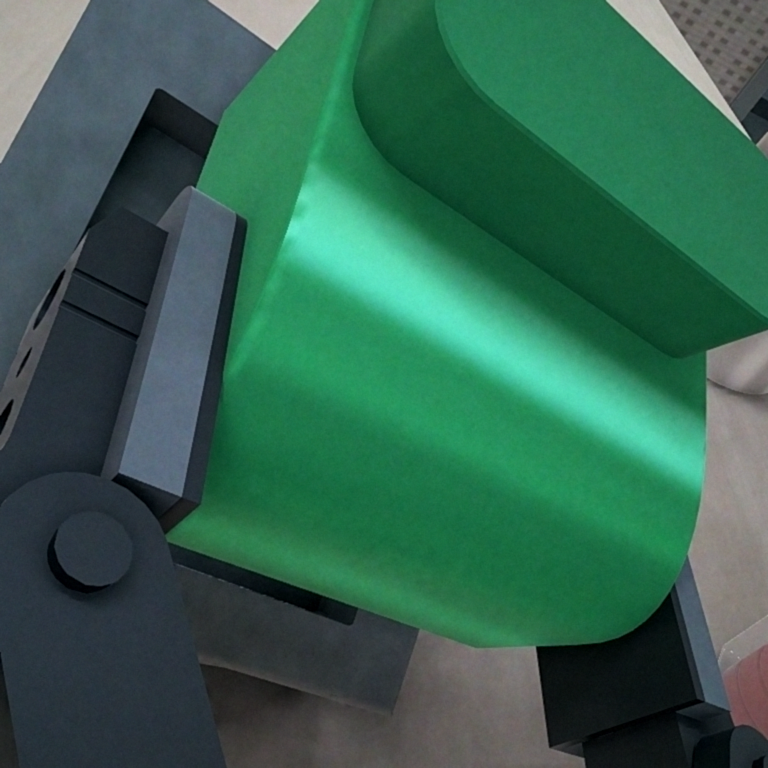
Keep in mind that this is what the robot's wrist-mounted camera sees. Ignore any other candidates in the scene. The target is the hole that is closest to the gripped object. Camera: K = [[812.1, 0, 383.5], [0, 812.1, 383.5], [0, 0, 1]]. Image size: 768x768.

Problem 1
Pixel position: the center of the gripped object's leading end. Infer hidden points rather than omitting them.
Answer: [351, 380]

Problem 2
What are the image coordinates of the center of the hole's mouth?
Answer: [259, 369]

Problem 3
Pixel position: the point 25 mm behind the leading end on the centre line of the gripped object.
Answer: [466, 325]

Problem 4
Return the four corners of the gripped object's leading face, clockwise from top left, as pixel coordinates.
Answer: [223, 109], [521, 301], [478, 650], [75, 510]

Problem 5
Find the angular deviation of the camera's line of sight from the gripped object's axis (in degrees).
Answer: 39°

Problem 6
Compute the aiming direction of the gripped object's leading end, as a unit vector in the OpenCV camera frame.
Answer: [-0.60, 0.27, 0.75]

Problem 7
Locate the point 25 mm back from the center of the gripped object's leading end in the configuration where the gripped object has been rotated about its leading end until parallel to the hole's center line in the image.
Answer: [454, 367]

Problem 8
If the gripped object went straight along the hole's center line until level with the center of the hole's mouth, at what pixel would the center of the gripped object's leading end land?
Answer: [307, 386]

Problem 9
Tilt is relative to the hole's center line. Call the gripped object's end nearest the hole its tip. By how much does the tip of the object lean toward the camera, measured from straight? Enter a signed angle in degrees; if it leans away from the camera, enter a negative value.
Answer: 8°

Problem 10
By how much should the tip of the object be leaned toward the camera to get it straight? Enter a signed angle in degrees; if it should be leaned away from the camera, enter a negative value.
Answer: -8°

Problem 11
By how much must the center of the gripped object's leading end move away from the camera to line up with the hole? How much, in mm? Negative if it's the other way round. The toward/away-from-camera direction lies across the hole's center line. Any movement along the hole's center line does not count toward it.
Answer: -7.9

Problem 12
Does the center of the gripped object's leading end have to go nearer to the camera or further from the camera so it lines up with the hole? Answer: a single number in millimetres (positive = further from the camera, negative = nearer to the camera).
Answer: -7.9

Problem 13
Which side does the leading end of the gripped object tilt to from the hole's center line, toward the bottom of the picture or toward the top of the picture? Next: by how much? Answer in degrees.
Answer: down, 11°

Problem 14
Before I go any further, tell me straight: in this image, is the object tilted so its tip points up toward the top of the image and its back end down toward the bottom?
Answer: No

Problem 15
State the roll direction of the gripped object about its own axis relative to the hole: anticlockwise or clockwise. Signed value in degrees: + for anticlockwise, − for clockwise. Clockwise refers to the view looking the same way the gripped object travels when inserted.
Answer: 1

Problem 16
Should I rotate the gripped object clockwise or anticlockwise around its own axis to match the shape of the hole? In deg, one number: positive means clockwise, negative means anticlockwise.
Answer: 1
